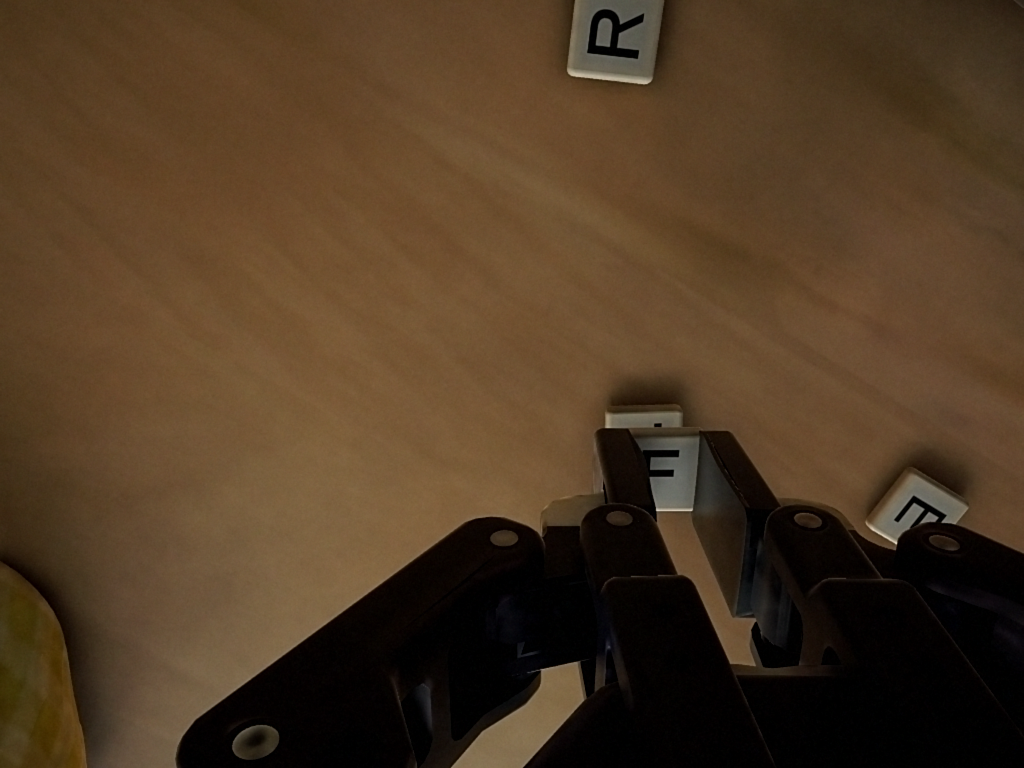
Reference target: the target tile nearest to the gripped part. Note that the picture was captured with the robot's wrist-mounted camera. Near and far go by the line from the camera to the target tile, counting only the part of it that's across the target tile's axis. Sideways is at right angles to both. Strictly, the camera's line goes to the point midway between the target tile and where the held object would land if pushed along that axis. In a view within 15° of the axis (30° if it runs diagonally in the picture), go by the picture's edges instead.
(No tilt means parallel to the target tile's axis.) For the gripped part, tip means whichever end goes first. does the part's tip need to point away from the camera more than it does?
yes
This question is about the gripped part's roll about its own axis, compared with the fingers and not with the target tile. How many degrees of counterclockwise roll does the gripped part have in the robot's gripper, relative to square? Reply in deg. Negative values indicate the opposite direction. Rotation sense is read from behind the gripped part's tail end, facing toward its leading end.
+1
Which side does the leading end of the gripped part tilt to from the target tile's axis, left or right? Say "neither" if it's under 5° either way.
neither
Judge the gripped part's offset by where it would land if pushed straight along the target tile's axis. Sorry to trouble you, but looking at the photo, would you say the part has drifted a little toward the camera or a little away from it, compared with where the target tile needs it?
toward
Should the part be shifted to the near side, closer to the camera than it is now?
No
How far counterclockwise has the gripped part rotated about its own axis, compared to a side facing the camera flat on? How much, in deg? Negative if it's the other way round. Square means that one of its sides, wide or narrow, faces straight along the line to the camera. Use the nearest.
-22
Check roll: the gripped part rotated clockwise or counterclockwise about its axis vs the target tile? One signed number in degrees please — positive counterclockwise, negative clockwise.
-1
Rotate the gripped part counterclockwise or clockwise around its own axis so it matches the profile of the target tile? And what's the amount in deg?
1° counterclockwise
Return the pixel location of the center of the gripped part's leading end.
(656, 465)
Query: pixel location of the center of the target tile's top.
(644, 445)
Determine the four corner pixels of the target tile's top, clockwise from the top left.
(606, 409), (684, 407), (682, 479), (606, 481)
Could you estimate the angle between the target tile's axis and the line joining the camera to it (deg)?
23
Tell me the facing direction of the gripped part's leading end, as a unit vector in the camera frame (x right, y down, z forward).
[0.00, -0.35, 0.94]
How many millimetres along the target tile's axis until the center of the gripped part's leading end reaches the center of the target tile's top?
23 mm
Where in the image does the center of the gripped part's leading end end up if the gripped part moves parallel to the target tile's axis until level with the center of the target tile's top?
(639, 429)
